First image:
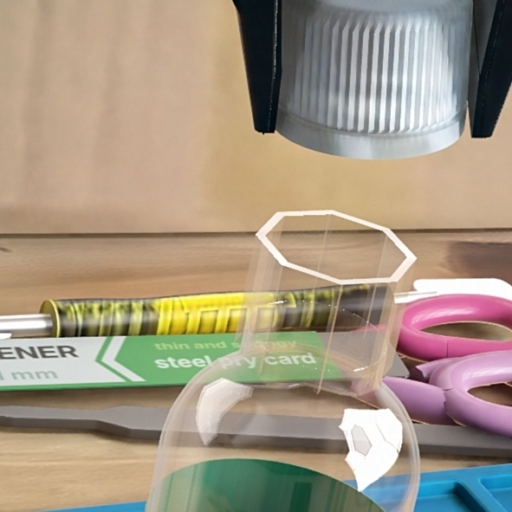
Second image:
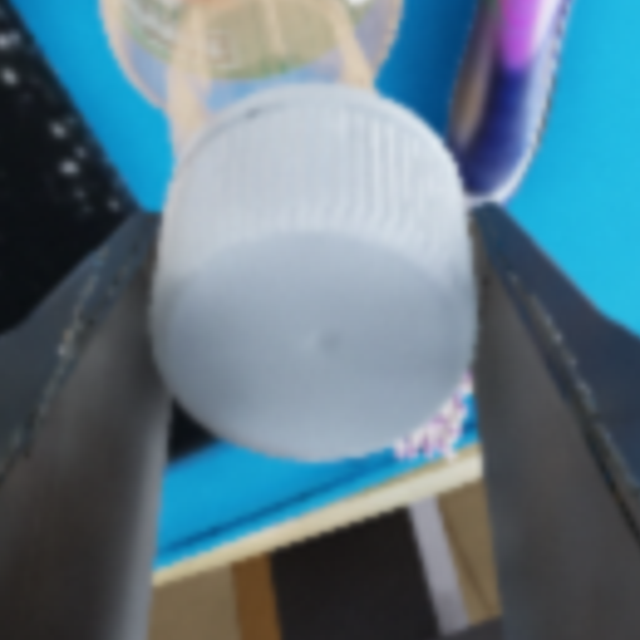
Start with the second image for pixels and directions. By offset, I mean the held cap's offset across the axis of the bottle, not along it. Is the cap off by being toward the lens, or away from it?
Toward the lens, 4.7 mm.

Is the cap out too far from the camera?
No

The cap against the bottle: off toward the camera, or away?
toward the camera

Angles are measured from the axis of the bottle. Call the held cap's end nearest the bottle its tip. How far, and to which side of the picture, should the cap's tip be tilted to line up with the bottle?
8° to the left

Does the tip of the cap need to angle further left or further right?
Further left

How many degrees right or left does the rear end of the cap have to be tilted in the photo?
8° right.

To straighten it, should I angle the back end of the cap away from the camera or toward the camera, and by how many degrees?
Away from the camera, 3 degrees

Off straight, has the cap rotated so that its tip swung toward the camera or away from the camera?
Away from the camera

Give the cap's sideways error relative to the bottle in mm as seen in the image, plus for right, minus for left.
+2.1 mm
